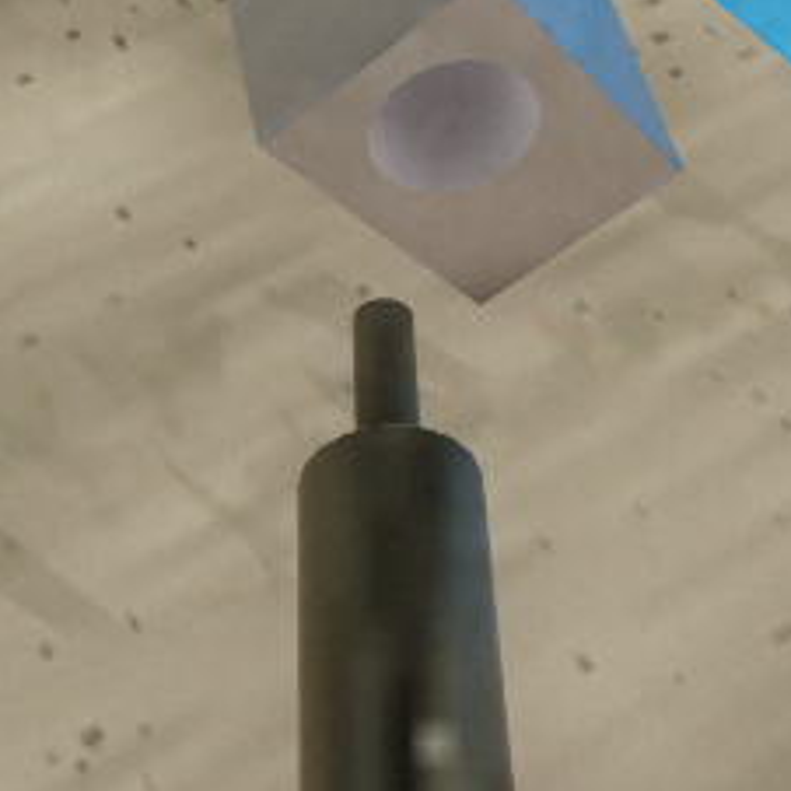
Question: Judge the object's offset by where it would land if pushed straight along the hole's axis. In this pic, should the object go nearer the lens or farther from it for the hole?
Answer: Nearer
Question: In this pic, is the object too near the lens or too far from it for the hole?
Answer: Too far
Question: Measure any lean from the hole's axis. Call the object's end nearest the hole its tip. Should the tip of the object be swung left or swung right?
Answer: It should be swung left.
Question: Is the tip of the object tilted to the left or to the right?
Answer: The tip is tilted to the right.
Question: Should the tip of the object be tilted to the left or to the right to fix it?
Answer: The tip should be tilted to the left.
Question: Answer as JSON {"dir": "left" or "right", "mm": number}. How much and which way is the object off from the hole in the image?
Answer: {"dir": "left", "mm": 15.9}
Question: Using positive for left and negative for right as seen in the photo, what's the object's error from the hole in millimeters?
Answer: +15.9 mm
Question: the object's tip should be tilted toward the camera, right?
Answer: yes
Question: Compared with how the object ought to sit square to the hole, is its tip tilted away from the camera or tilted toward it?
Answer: Away from the camera
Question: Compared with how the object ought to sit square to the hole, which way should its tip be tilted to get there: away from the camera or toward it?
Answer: Toward it
